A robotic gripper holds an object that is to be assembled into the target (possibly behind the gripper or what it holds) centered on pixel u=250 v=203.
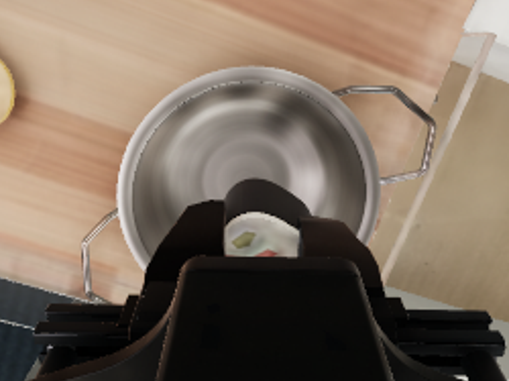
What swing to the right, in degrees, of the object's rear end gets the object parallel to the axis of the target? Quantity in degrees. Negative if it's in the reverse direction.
7
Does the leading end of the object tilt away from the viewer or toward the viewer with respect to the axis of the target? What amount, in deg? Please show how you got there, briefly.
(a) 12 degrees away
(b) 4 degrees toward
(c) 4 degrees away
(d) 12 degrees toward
Leading end at (257, 225)
10 mm back along its center line: (257, 243)
If it were straight, that would be at (259, 236)
The difference has a component of 6.5 px away from the viewer
At about 3.1 px/mm, that's 6.5 / 3.1 = 2.1 mm
Its rear end leans asin(2.1 / 10) = 12° that way, so its leading end points toward the viewer
So: d
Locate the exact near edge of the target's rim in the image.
(221, 85)
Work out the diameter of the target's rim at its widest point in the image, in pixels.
236 px
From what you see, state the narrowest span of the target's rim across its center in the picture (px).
224 px
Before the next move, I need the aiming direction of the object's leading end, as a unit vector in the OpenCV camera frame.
[0.05, -0.50, 0.86]
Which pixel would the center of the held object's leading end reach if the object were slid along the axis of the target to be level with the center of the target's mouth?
(251, 203)
